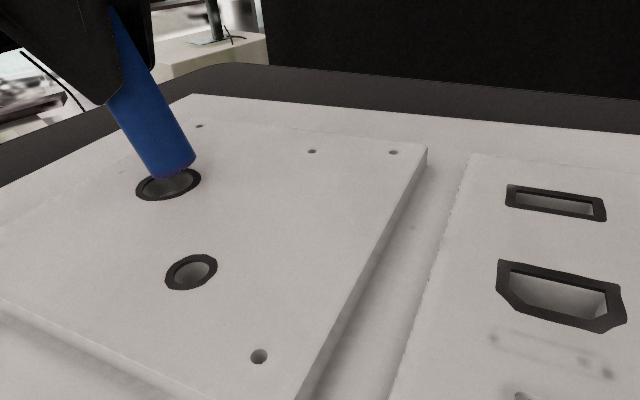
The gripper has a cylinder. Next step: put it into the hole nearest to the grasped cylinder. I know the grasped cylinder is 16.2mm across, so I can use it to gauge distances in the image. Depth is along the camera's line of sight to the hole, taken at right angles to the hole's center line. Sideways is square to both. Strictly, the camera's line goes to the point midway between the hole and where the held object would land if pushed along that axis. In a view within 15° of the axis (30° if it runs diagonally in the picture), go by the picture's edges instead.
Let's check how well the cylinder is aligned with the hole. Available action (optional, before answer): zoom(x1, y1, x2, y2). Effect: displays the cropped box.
zoom(60, 10, 270, 220)
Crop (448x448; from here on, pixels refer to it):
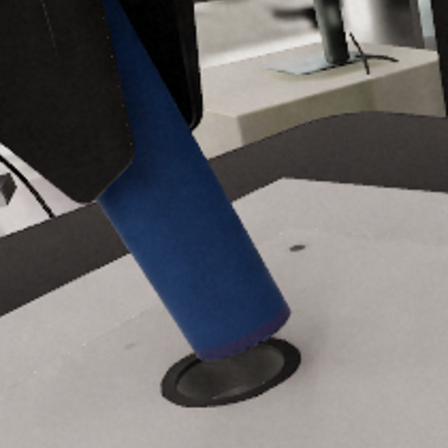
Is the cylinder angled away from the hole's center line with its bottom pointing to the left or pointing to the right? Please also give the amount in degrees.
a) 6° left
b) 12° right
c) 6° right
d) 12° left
b
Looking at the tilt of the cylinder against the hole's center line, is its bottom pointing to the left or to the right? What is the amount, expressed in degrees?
12° right
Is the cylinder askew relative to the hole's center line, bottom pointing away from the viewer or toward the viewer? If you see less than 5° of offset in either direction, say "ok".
Toward
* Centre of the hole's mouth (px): [230, 370]
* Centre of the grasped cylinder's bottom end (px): [246, 335]
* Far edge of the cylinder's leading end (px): [242, 321]
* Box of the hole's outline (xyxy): [175, 343, 284, 399]
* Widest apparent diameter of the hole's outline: 113 px
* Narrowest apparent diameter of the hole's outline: 49 px
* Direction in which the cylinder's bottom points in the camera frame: [0.33, 0.81, 0.49]
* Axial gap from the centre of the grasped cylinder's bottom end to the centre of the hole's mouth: 5.2 mm
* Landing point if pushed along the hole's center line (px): [254, 362]
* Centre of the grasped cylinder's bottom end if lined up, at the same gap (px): [221, 342]
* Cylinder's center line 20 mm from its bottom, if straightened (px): [208, 215]
